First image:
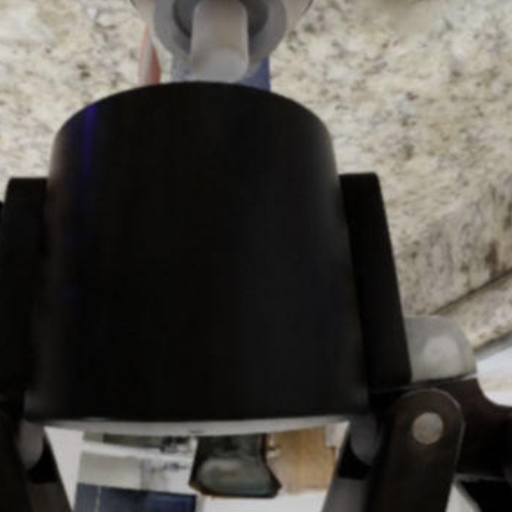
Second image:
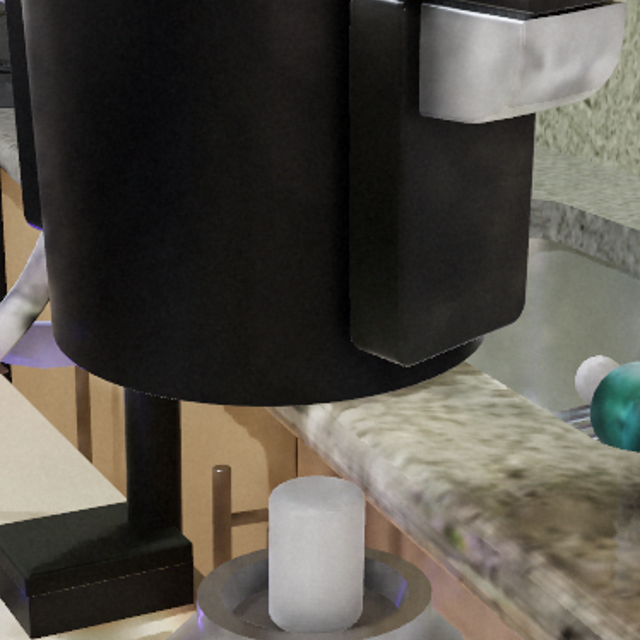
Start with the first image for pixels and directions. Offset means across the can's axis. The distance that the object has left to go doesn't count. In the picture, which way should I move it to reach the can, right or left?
right
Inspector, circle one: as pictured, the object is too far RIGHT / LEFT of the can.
Left
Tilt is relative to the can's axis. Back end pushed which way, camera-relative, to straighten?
Toward the camera.
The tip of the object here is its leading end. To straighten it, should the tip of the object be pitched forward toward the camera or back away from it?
The tip should be pitched back away from the camera.
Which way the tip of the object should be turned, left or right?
It should be turned to the right.
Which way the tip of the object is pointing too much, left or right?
It points too much to the left.
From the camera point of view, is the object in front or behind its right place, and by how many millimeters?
Behind, 3.0 mm
